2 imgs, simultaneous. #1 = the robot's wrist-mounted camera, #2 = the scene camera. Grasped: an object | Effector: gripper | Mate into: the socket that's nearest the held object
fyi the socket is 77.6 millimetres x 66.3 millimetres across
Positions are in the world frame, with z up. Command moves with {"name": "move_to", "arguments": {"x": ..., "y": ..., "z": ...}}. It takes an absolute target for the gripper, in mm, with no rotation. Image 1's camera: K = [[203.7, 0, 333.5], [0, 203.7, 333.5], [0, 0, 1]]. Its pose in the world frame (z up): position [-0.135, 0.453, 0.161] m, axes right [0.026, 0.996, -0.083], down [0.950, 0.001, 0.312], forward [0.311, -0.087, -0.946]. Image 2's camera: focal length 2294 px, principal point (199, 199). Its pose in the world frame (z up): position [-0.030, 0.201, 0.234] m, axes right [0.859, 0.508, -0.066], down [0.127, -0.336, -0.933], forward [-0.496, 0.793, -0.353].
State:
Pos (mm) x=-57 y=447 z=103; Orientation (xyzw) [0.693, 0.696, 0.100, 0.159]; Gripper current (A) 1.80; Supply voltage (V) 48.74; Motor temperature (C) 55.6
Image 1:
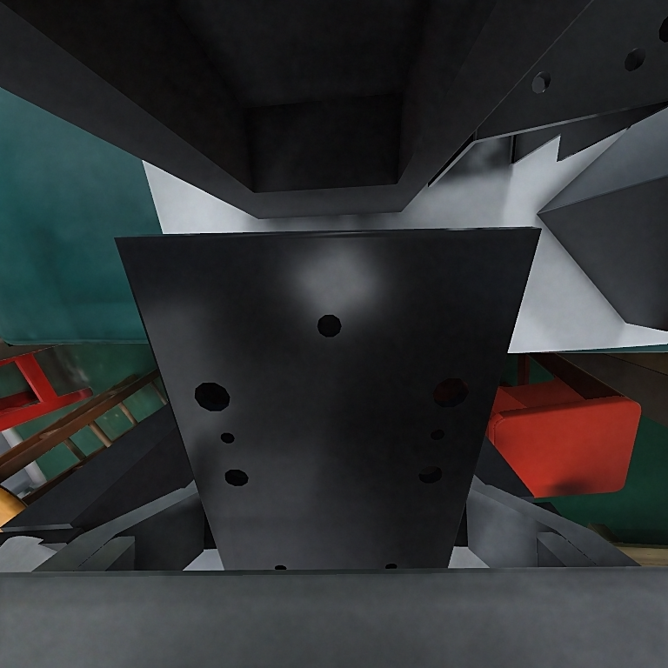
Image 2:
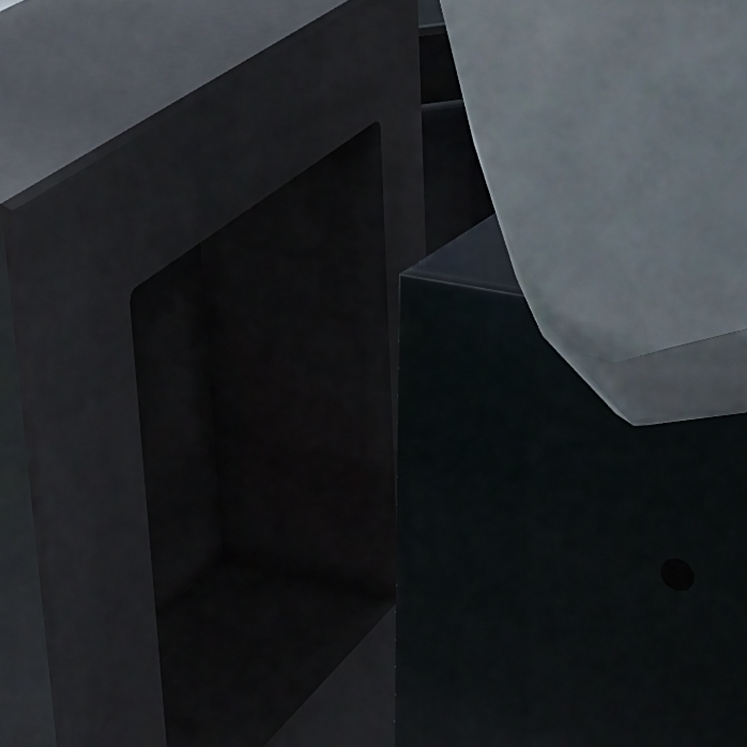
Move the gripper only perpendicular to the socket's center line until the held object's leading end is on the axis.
{"name": "move_to", "arguments": {"x": -57, "y": 441, "z": 101}}
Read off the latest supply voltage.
48.74 V
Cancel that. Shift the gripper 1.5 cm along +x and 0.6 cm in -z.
{"name": "move_to", "arguments": {"x": -42, "y": 447, "z": 97}}
